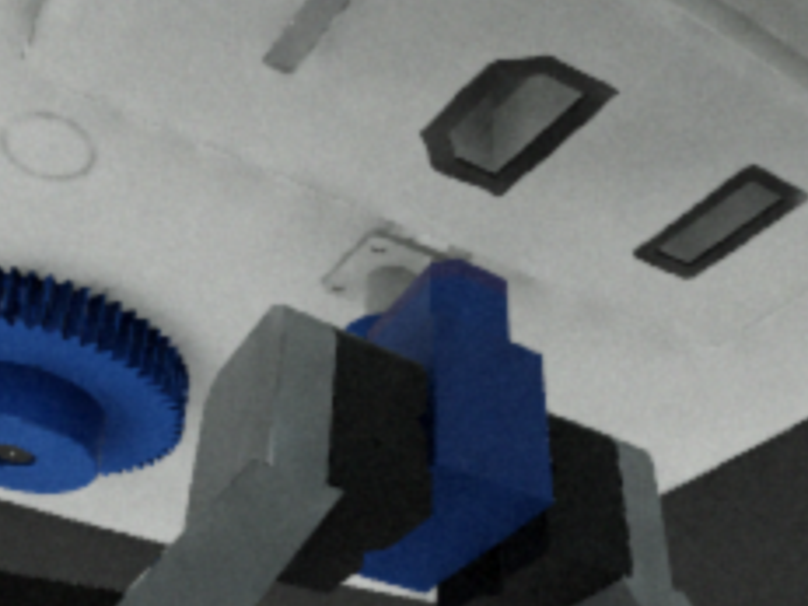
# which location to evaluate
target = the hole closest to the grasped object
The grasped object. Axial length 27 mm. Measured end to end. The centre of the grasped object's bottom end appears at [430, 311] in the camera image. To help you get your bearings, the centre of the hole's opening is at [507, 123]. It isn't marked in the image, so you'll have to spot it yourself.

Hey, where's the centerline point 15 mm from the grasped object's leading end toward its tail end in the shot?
[429, 429]
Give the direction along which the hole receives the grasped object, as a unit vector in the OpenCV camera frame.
[-0.04, -0.81, 0.59]
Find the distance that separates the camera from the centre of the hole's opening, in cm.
12.9 cm
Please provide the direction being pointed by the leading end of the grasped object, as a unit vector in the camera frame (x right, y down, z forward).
[-0.04, -0.71, 0.70]
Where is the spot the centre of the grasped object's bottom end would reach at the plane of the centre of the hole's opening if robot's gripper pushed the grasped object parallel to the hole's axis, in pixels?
[430, 120]
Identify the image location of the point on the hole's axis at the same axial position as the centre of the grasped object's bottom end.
[518, 313]
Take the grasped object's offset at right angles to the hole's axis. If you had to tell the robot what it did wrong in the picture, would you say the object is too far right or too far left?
I'd say it's too far left.
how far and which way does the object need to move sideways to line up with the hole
9.3 mm right
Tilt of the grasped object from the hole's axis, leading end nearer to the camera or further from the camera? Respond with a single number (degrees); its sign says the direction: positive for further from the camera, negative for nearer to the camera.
8
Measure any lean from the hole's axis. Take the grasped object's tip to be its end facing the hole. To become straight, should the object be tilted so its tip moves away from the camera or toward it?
It should be tilted so its tip moves toward the camera.
